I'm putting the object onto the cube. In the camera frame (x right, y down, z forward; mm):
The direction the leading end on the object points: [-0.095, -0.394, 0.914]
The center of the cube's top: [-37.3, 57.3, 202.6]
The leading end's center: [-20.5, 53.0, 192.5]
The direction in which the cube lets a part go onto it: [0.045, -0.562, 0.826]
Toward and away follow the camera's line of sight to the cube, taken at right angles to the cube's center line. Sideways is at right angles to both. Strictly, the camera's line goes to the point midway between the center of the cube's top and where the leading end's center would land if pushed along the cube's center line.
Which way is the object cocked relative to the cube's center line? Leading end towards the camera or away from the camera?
away
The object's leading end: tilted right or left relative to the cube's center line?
left
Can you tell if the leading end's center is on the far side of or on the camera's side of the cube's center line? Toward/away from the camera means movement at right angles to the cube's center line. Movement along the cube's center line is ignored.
camera's side
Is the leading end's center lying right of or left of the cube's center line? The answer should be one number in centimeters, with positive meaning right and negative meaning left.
1.46
